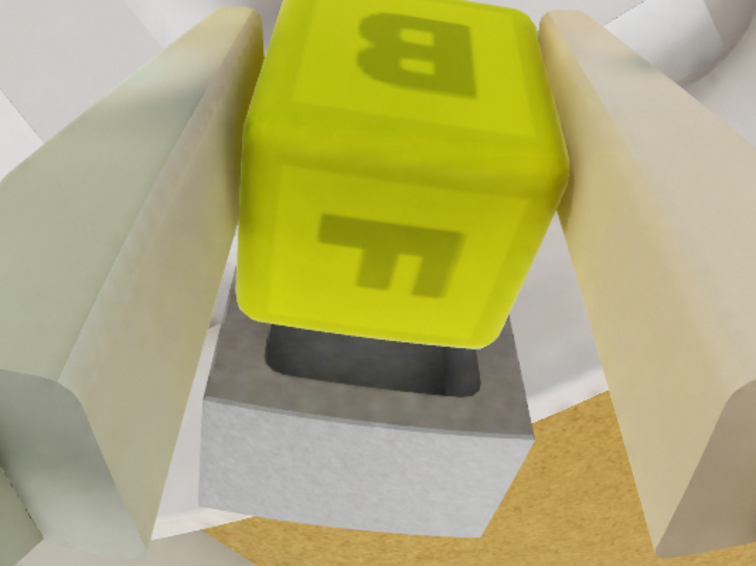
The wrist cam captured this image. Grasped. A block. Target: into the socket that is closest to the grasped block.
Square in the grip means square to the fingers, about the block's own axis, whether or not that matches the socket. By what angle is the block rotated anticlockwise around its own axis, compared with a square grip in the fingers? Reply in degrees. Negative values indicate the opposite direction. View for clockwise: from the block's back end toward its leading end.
-1
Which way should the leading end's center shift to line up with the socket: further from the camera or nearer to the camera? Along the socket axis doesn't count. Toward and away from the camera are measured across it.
further
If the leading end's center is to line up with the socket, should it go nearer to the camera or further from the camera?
further
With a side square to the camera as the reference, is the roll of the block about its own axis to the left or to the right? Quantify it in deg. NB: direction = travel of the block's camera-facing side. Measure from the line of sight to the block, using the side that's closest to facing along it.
7 deg right
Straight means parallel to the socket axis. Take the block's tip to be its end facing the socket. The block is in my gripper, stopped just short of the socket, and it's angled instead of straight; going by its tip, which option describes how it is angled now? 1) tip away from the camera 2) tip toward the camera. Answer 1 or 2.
1
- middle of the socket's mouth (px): [374, 313]
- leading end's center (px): [371, 249]
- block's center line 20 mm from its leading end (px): [395, 146]
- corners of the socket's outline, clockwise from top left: [284, 237], [463, 264], [483, 399], [261, 371]
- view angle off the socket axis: 48 deg
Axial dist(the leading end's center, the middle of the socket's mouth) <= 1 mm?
no
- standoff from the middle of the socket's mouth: 27.7 mm
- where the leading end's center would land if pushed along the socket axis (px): [341, 375]
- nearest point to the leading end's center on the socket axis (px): [406, 191]
